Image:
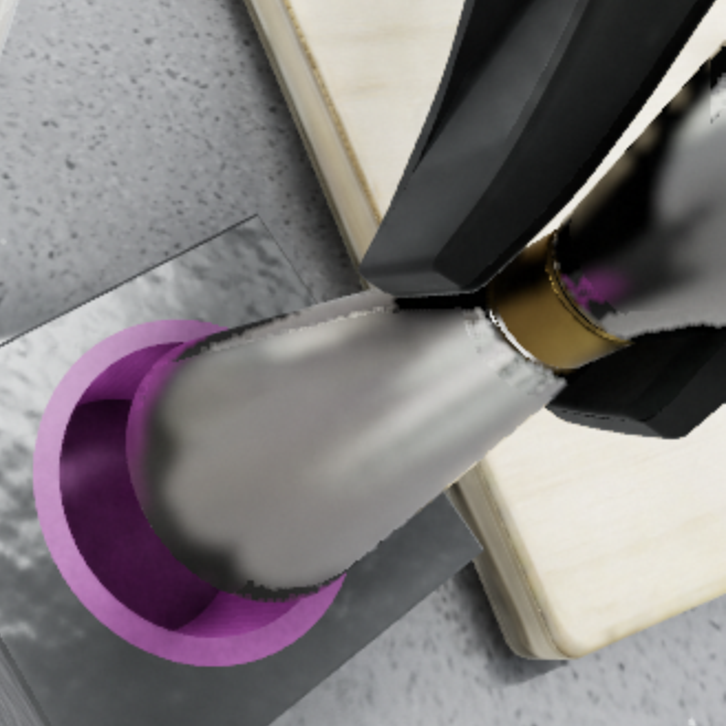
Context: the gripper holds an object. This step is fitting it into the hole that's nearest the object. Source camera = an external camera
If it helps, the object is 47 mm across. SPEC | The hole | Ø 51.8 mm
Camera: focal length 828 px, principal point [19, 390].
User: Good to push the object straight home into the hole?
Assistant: Not yet. Tilt the object's tail end 3 degrees down in the image and 5 degrees toward the camera, pivoting on its leading end. Shift the object 7.2 mm toward the camera. Then slide it straight in.
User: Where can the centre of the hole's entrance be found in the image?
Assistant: [202, 482]
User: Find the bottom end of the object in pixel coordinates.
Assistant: [252, 461]
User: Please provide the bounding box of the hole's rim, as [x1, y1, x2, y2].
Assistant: [59, 342, 334, 637]
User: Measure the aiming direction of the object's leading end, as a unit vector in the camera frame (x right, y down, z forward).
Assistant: [-0.29, 0.35, 0.89]
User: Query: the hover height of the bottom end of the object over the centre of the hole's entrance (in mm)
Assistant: 6.0 mm
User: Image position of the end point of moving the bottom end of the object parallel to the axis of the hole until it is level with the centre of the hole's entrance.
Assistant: [236, 468]
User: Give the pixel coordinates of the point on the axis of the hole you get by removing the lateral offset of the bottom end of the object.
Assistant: [217, 475]
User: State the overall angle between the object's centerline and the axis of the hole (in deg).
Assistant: 5 degrees
